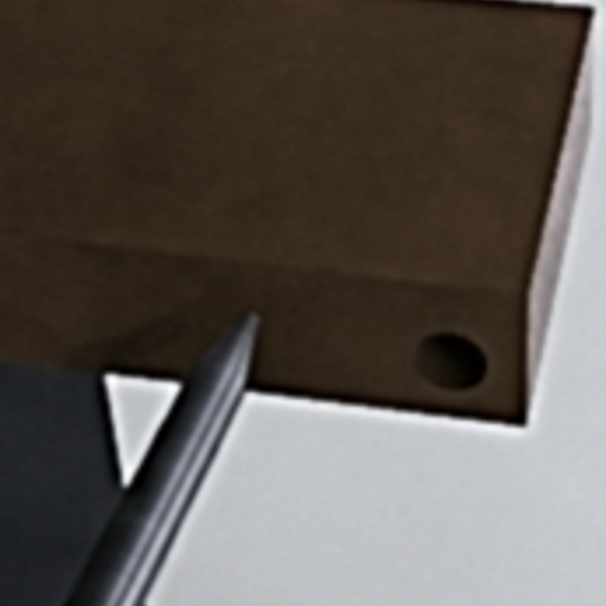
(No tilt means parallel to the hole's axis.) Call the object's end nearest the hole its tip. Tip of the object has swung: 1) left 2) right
2
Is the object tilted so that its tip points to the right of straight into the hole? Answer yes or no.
yes
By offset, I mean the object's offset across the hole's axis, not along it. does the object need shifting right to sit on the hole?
yes
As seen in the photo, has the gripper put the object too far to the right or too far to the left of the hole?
It has put it too far to the left.
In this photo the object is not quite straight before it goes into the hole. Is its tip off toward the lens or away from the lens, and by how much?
Away from the lens, 10°
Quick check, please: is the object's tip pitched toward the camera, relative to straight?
No
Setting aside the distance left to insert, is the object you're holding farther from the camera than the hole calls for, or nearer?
Nearer
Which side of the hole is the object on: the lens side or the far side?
the lens side
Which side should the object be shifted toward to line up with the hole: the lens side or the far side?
the far side
